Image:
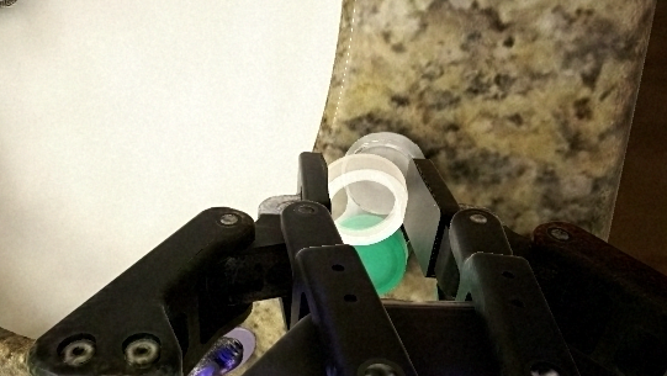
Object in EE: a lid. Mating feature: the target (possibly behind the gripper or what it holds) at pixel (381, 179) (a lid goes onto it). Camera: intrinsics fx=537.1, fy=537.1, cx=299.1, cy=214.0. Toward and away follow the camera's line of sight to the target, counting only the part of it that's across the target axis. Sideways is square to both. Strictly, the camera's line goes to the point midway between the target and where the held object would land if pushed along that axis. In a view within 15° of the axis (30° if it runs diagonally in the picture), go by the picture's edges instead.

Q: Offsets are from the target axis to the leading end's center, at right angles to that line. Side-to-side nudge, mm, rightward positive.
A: 4.5 mm
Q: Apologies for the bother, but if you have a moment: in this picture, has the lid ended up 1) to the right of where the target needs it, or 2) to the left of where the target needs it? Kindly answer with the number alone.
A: 2
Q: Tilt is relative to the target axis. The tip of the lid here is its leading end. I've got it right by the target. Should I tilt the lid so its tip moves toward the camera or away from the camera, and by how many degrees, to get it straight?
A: Tip away from the camera, 5°
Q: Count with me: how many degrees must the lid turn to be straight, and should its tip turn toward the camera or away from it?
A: 5 degrees, away from the camera.
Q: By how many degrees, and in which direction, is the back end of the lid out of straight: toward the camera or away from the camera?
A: 5°, away from the camera
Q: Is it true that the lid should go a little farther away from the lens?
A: No
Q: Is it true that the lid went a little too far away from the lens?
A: Yes
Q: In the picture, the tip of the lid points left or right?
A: left
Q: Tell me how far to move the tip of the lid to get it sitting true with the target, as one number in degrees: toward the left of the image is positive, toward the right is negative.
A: -21°
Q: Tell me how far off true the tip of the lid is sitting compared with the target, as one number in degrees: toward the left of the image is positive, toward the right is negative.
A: 21°
